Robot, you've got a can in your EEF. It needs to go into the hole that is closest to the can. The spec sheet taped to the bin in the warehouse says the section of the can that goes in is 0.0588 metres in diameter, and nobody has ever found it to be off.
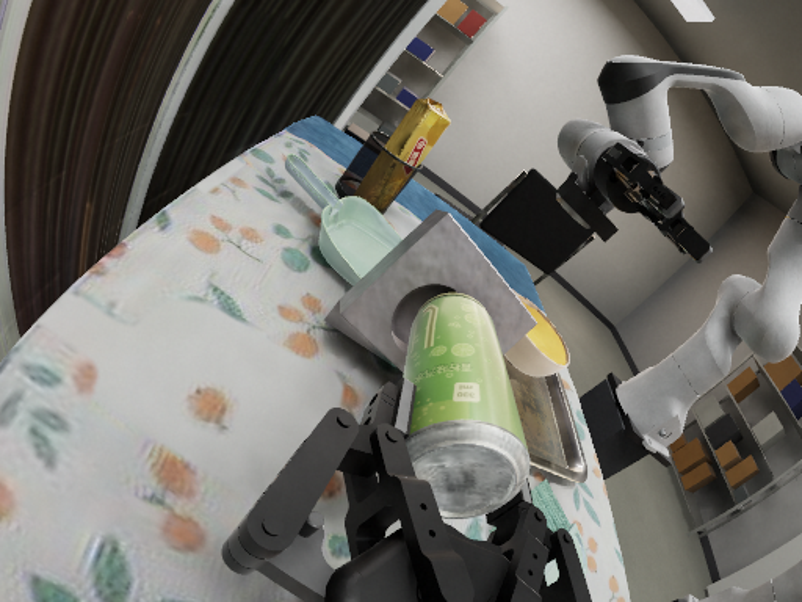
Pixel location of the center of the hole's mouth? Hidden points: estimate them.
(432, 324)

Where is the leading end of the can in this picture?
(452, 329)

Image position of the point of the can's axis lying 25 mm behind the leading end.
(453, 345)

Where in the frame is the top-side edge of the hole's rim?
(433, 284)

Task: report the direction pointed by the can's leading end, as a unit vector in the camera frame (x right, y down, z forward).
[0.10, -0.36, 0.93]

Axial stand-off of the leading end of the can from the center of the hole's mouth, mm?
Unclear at this size: roughly 0 to 25 mm. A closer look would help.

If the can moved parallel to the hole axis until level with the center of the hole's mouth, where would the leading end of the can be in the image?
(448, 324)

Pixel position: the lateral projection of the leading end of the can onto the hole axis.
(435, 328)

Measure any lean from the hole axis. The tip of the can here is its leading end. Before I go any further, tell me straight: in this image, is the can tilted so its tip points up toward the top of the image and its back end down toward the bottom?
Yes

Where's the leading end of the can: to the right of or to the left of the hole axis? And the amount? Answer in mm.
12.6 mm right

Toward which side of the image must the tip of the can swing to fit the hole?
Left

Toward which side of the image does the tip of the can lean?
Right
